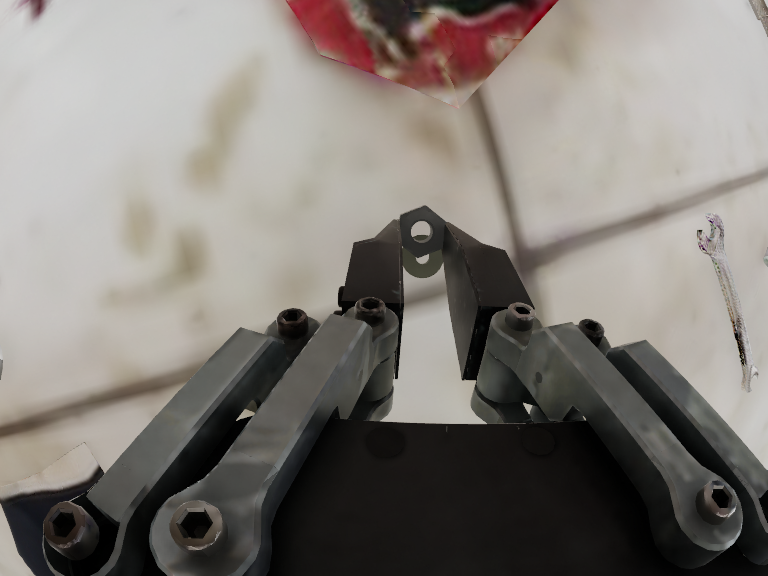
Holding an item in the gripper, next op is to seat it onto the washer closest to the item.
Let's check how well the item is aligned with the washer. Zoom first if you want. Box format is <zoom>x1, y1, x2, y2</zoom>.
<zoom>360, 160, 520, 320</zoom>
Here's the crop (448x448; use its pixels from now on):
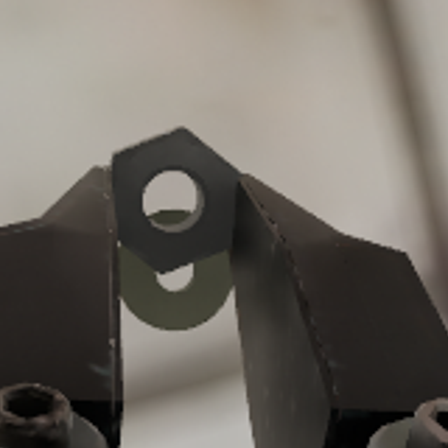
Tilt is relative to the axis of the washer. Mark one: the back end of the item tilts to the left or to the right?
left
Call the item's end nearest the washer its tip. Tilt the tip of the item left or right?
Left
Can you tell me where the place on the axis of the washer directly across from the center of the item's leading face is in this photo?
(194, 274)
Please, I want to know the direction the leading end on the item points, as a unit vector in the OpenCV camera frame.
[0.01, -0.22, 0.97]
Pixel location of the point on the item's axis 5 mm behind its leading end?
(171, 199)
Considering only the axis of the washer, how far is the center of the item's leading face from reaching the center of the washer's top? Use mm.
Can't tell exactly when looking along the axis: about 0 to 15 mm. A side view would settle it.
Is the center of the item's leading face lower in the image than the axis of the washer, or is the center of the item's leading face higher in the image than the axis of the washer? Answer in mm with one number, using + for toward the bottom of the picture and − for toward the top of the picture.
-9.5
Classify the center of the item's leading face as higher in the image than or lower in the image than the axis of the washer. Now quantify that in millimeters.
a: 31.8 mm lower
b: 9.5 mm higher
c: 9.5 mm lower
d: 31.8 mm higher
b
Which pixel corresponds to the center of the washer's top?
(176, 270)
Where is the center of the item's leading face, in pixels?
(167, 196)
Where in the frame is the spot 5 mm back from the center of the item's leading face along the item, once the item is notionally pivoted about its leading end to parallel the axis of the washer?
(177, 195)
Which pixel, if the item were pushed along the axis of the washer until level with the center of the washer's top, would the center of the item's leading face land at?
(152, 197)
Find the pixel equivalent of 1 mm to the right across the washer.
7.5
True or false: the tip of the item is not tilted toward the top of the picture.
False
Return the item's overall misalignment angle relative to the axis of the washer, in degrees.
9°
